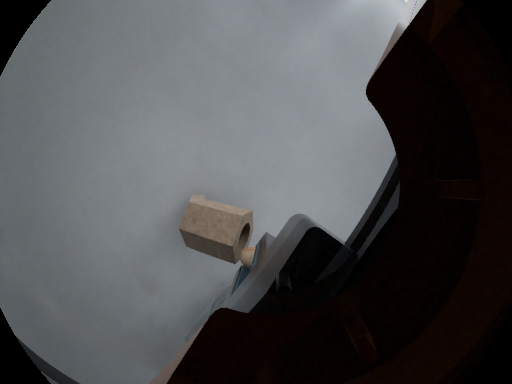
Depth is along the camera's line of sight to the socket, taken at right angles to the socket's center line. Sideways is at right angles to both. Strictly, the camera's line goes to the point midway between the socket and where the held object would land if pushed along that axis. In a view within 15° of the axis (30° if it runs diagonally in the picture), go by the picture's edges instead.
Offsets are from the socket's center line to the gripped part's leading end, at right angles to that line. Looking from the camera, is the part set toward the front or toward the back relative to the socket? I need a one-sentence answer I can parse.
It is set toward the front.
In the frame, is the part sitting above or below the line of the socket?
Below
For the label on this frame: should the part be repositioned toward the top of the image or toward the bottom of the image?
Top
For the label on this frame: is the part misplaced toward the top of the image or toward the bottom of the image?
Bottom
